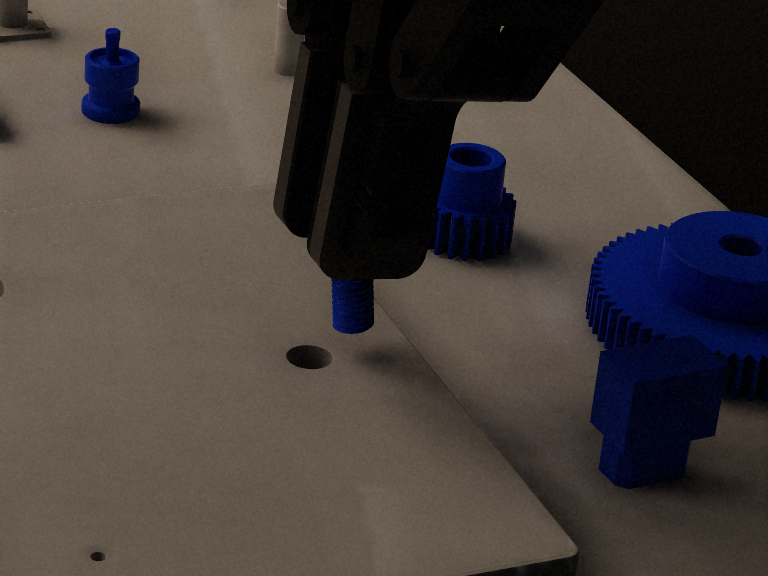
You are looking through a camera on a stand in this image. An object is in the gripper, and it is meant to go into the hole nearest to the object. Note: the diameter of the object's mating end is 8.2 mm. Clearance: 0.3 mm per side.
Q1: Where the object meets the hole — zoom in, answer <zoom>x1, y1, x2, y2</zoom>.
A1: <zoom>200, 230, 440, 470</zoom>
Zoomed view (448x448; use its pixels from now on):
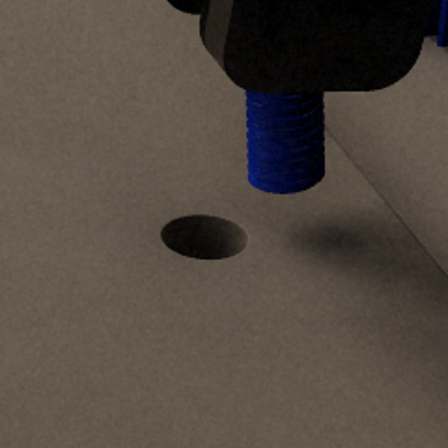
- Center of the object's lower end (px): (286, 175)
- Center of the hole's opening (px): (205, 236)
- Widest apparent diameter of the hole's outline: 84 px
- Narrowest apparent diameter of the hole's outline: 43 px
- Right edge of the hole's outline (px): (247, 239)
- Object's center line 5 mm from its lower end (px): (285, 133)
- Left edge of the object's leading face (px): (246, 175)
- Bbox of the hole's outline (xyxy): [163, 215, 247, 258]
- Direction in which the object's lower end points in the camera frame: [0.01, 0.87, 0.48]
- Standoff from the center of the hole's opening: 6.1 mm
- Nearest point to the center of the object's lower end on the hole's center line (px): (209, 185)
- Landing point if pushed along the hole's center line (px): (281, 225)
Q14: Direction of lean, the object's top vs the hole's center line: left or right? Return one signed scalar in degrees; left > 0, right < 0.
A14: +5
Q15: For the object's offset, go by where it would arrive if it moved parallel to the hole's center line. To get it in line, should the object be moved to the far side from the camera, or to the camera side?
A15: To the camera side, 3.6 mm.
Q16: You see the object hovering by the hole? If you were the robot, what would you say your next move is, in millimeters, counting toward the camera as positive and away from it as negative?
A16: +3.6 mm
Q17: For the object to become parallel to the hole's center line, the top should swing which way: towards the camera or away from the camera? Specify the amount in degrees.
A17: 1° away
